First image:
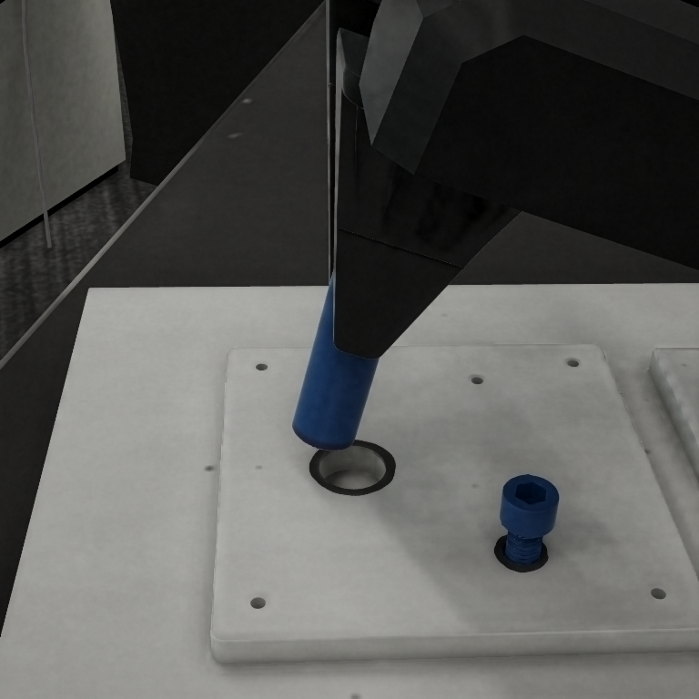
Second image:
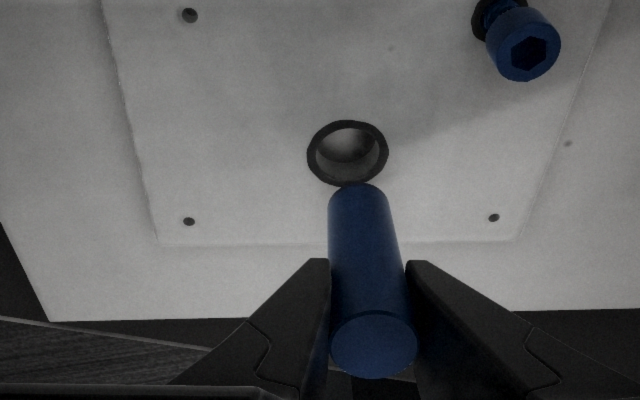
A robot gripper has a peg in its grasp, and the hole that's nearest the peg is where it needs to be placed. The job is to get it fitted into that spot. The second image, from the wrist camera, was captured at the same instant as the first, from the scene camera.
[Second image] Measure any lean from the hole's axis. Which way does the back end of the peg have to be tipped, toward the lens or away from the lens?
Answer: Away from the lens

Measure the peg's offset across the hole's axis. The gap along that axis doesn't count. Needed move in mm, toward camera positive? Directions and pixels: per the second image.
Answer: 7.9 mm

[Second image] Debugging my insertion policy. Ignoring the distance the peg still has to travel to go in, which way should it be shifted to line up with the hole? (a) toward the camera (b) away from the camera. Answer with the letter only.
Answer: a

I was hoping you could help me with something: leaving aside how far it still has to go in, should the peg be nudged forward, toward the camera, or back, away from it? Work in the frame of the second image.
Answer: forward
